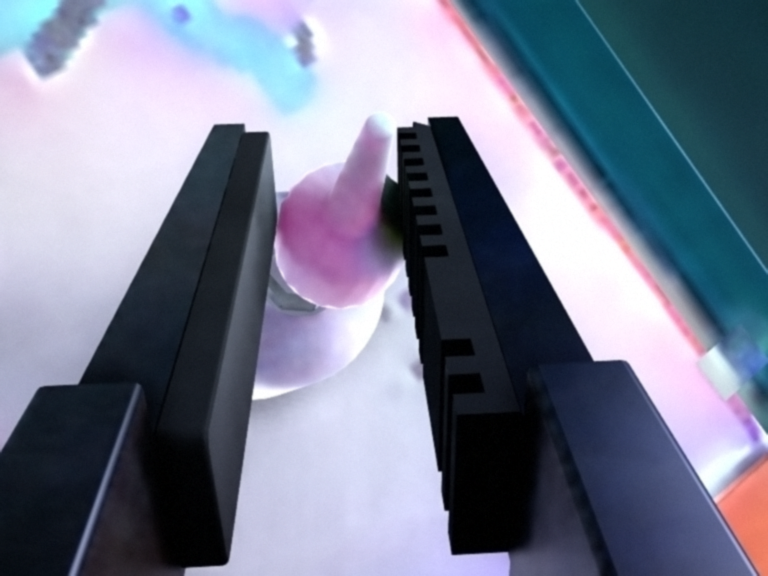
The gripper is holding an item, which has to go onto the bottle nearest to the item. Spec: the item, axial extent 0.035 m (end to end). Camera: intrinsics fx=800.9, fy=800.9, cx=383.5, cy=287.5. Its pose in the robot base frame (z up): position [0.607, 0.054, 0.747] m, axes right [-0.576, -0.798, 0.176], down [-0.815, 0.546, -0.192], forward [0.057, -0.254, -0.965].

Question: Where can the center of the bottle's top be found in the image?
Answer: (301, 263)

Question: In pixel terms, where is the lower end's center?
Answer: (337, 249)

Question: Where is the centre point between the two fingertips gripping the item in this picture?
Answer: (339, 172)

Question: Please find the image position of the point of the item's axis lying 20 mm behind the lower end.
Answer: (355, 188)

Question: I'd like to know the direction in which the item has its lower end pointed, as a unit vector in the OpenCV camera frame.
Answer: [-0.15, 0.28, 0.95]

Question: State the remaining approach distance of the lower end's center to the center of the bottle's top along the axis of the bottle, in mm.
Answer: Hard to tell from nearly end-on: about 6 to 19 mm. A look from the side would help.

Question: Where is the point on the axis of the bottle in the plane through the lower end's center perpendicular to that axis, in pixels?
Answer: (309, 240)

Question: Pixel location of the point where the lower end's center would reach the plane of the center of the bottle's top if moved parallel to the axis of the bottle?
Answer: (326, 271)

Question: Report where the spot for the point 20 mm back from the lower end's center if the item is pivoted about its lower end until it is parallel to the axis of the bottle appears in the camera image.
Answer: (359, 204)

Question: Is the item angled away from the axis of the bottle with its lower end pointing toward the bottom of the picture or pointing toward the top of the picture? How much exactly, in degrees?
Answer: 5° down

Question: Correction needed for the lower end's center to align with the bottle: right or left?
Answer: left

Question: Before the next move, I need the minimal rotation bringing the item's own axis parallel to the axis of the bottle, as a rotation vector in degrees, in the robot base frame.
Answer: [-2, -5, 0]

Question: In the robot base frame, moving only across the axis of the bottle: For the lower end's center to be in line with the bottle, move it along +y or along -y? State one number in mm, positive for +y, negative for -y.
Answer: 2

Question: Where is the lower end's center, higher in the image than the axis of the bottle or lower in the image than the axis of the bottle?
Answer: lower

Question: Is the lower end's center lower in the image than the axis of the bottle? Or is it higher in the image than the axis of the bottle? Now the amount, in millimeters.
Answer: 1 mm lower

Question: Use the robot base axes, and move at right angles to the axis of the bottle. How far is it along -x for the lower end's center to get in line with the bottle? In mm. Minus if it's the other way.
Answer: -3

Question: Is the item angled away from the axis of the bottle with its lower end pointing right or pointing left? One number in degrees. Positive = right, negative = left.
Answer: 1
